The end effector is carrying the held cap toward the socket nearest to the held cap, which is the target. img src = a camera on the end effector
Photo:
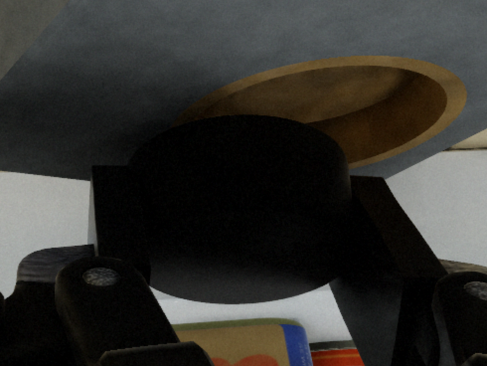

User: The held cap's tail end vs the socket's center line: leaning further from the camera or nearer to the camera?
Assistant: nearer
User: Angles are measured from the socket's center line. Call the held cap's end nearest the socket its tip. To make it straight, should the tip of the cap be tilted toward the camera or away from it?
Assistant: The tip should be tilted 10° toward the camera.
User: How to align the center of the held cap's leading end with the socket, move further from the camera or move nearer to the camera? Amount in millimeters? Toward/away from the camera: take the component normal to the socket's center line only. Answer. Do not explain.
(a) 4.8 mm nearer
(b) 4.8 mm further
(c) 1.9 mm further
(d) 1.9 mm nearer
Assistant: a
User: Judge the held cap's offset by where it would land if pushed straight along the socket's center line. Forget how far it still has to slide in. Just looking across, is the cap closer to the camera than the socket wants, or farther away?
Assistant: farther away
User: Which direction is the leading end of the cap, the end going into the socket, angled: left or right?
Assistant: right
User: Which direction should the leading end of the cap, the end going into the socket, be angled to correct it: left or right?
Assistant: left
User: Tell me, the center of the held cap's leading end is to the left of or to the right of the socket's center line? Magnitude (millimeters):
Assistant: left, 14.7 mm
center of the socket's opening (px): (313, 126)
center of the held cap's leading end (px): (234, 175)
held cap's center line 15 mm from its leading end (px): (240, 252)
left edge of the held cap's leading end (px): (126, 186)
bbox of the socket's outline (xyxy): [185, 65, 447, 173]
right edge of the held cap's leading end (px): (347, 163)
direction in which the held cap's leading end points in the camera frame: [0.02, -0.83, 0.56]
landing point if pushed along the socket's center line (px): (230, 149)
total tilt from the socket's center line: 11°
